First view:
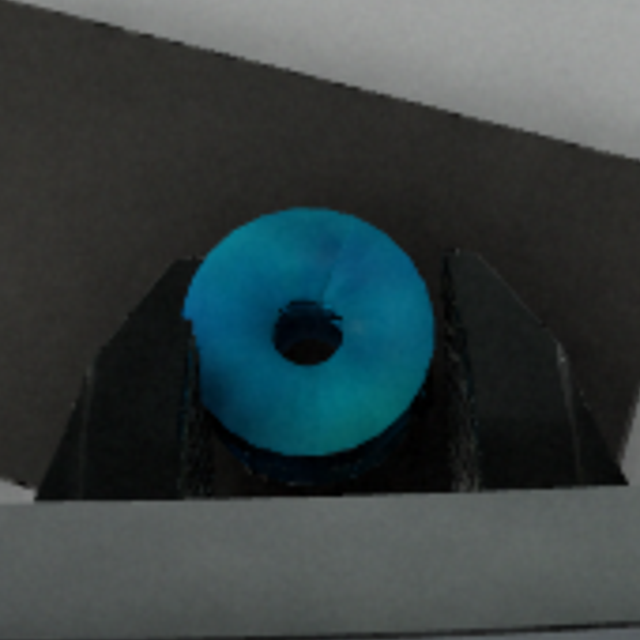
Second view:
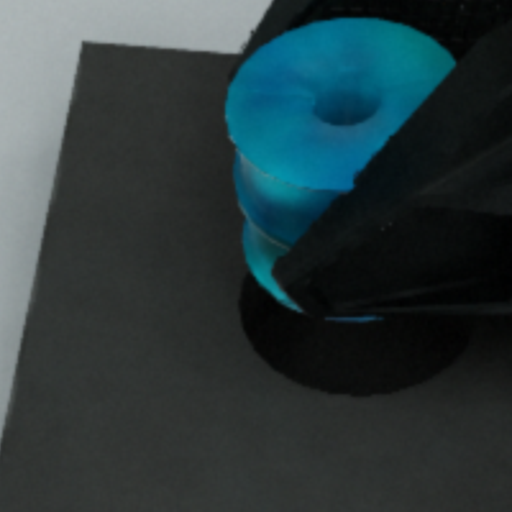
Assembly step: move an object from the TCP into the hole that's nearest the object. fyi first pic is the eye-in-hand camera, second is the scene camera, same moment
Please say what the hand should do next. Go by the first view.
Swing the object's upper end 3.4 degrees left and 3.9 degrees down in the image, pivoting on its lower end. Then slide it straight in.
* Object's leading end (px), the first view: (311, 371)
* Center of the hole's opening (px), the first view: (320, 384)
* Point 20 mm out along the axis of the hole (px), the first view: (302, 352)
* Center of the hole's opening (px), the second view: (359, 303)
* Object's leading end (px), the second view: (360, 234)
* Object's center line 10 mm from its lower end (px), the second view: (351, 153)
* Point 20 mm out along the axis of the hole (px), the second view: (359, 150)
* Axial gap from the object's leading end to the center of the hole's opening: 9.2 mm
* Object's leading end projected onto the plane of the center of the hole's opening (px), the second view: (361, 304)
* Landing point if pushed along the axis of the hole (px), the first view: (319, 385)

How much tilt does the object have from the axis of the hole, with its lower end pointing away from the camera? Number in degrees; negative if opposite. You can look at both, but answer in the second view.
-2.8

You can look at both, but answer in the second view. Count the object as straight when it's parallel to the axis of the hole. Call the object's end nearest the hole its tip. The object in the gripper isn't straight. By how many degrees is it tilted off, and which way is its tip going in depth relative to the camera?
2.8°, tip toward the camera
